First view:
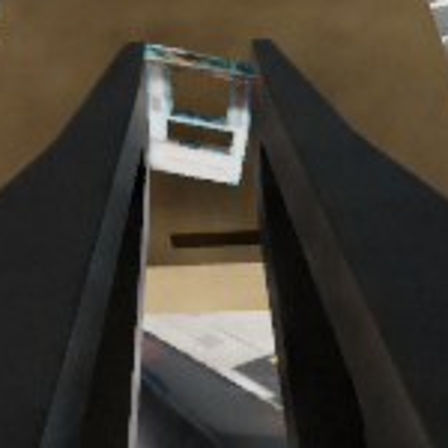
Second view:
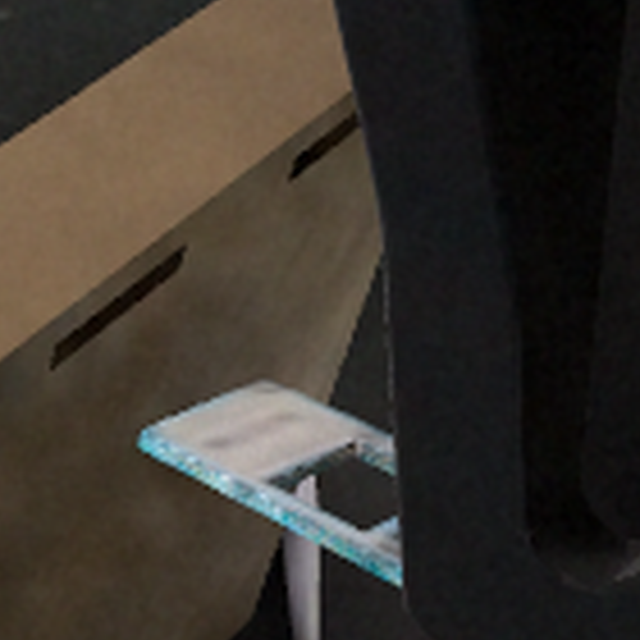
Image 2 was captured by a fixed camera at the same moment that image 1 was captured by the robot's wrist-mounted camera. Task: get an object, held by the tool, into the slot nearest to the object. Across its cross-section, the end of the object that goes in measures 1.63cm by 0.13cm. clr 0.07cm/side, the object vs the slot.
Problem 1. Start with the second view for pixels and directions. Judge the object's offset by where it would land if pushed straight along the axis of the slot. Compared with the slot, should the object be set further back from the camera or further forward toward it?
Further forward

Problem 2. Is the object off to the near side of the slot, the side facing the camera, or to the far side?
far

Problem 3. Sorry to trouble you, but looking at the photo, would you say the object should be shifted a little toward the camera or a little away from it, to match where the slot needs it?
toward

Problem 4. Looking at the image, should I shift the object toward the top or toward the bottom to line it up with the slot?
Shift it toward the top of the image.

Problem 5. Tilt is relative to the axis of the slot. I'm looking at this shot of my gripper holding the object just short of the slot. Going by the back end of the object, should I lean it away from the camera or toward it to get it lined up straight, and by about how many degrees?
Away from the camera, 13.6°

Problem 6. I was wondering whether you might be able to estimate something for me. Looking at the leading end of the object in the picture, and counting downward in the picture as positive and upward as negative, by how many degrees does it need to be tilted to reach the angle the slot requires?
-2.1°

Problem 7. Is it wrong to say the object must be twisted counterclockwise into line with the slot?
No

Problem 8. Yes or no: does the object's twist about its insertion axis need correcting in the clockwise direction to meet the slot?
No

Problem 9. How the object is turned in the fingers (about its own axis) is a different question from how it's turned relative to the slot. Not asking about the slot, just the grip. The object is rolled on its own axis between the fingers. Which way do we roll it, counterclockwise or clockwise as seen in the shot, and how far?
Counterclockwise, 11.8°
